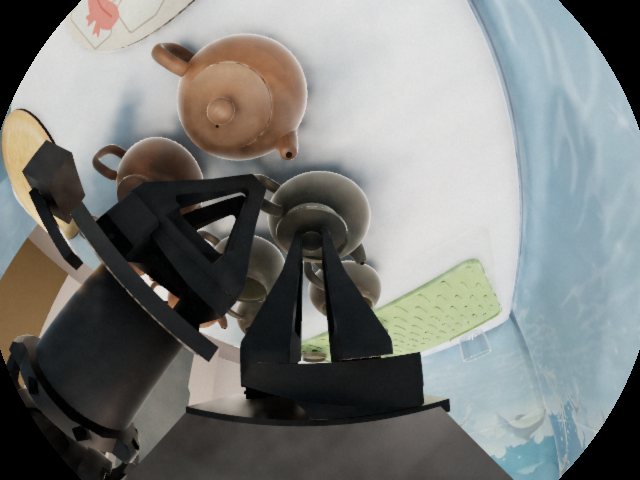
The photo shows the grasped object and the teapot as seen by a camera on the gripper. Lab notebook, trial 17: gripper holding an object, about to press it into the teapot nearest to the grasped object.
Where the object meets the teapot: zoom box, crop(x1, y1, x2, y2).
crop(220, 130, 390, 300)
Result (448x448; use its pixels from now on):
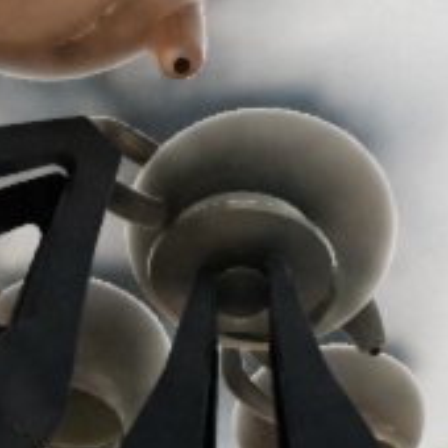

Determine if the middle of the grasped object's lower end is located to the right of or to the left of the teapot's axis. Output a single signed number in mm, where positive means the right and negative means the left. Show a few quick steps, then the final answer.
Leading end at [241, 245], teapot at [262, 293]
Gap along the axis ≈ 3.1 mm
Pushed straight in, it lands at [241, 237]
Its miss has a component of 19.4 px to the left
Scale that way ≈ 3.81 px/mm
Offset = 19.4 / 3.81 = 5.1 mm
Final answer: -5.1

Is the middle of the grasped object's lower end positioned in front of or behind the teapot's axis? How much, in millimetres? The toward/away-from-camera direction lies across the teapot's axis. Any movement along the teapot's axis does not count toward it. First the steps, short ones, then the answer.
Leading end at [241, 245], teapot at [262, 293]
Gap along the axis ≈ 3.1 mm
Pushed straight in, it lands at [241, 237]
Its miss has a component of 56.3 px toward the viewer
Scale that way ≈ 2.81 px/mm
Offset = 56.3 / 2.81 = 20.0 mm
Final answer: 20.0 mm in front

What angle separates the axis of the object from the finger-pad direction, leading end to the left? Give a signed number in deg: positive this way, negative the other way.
-1

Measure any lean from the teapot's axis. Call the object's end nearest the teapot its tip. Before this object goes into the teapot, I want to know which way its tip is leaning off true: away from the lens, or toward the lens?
Toward the lens
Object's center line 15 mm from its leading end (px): [241, 291]
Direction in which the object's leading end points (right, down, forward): [-0.03, -0.76, 0.65]
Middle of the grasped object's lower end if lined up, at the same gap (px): [262, 301]
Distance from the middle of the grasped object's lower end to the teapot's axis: 20.7 mm
